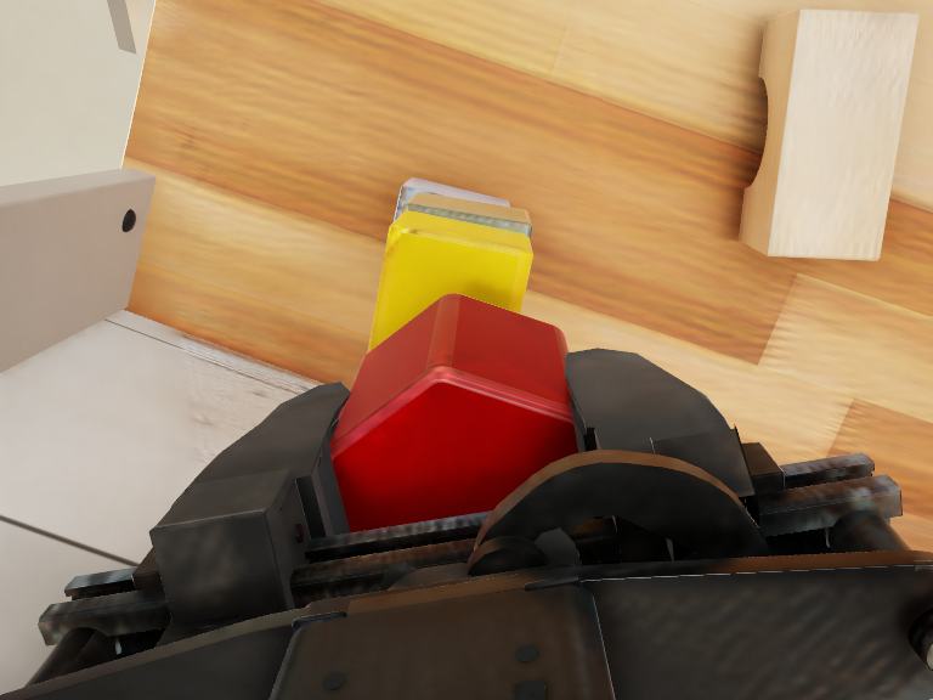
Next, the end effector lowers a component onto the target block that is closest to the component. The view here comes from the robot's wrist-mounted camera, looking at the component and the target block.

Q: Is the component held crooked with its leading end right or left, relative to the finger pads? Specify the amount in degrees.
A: Right, 1°
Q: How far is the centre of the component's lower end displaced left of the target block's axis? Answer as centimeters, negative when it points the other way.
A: -0.53
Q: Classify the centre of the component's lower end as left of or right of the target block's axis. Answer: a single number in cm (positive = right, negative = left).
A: 0.53
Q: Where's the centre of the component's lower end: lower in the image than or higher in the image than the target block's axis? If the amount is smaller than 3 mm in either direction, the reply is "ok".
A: Lower
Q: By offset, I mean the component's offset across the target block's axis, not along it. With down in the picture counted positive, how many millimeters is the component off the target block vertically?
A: 12.9 mm
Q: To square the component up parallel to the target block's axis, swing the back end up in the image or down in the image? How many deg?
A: Up, 3°
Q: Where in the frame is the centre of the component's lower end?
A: (470, 400)
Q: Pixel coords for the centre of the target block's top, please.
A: (447, 310)
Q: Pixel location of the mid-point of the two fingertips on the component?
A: (469, 437)
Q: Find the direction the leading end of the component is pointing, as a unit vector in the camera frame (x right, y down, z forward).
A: [0.03, -0.32, 0.95]
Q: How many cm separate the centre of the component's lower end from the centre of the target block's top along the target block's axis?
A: Hard to tell when looking along the axis: probably 1.10 to 3.00 cm. A look from the side would settle it.
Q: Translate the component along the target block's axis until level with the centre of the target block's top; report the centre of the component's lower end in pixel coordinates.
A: (473, 373)
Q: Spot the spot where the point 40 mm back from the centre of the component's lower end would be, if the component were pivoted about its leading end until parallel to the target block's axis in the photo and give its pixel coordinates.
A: (461, 490)
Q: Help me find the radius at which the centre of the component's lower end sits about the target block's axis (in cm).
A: 1.40 cm
